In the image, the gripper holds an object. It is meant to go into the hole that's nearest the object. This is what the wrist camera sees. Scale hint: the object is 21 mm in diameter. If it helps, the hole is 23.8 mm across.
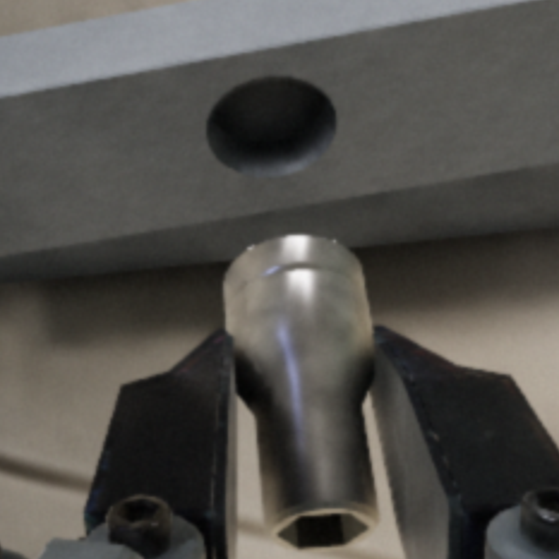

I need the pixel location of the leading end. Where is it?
(291, 271)
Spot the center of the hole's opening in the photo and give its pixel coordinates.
(271, 129)
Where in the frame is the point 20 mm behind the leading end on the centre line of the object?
(305, 382)
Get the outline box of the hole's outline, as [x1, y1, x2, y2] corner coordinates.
[206, 76, 337, 177]
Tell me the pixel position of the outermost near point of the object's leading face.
(285, 228)
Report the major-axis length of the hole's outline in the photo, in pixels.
132
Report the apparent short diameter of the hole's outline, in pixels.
100
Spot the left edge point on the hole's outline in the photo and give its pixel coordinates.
(206, 139)
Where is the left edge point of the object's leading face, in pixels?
(226, 279)
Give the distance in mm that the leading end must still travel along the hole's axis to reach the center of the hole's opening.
37.0 mm
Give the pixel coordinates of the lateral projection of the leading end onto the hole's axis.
(293, 285)
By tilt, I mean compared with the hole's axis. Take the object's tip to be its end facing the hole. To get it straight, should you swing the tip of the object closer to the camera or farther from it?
farther
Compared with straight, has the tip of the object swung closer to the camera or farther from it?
closer
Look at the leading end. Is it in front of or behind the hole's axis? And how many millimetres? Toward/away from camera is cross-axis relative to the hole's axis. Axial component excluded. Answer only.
3.5 mm in front
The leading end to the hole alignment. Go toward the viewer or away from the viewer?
away
